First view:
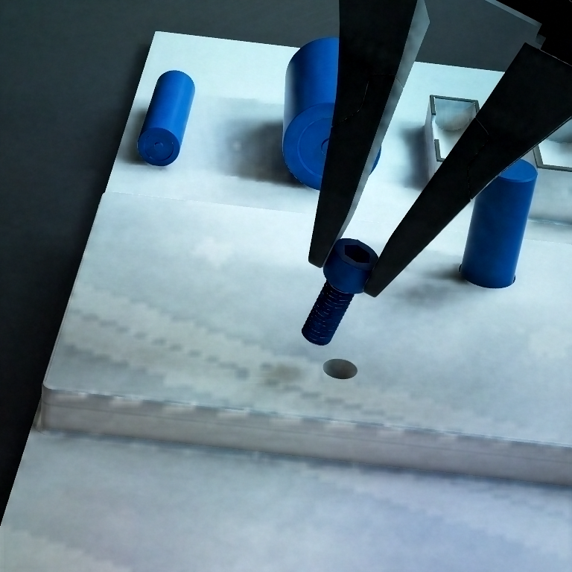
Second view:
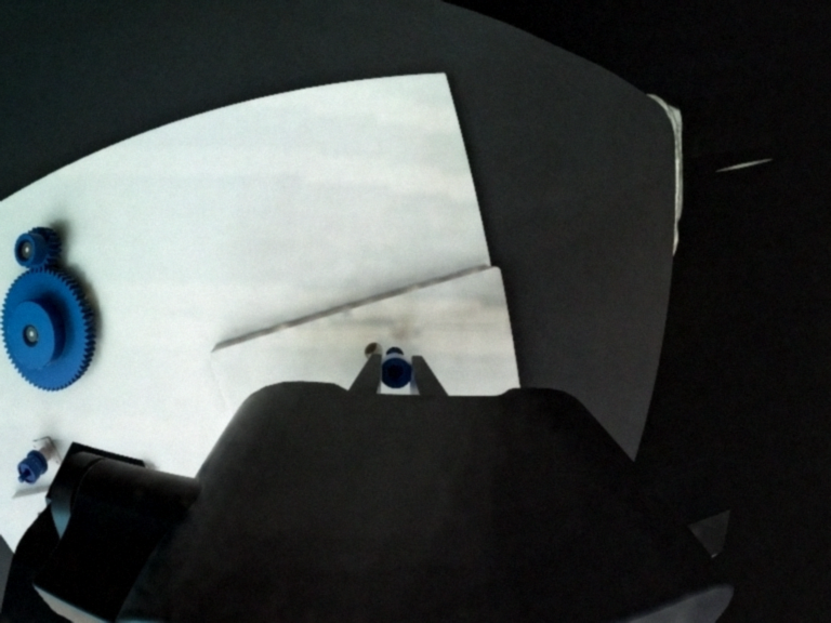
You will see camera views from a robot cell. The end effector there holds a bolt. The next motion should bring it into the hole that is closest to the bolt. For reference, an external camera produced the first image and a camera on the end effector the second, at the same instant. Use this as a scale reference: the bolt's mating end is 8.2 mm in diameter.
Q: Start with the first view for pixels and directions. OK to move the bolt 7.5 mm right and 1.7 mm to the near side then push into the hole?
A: Not yet. Tilt the bolt's tail end 15° left and 4° to the far side, pivoting on its leading end. Then make that move, and push it straight in.
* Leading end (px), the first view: (315, 336)
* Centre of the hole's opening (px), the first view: (339, 368)
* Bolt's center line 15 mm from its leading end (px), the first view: (337, 294)
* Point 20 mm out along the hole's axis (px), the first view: (349, 305)
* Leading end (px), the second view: (394, 355)
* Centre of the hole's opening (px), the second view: (374, 351)
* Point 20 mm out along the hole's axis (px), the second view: (385, 363)
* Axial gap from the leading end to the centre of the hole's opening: 7.8 mm
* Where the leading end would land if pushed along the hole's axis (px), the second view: (390, 351)
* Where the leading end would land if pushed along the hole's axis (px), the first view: (312, 360)
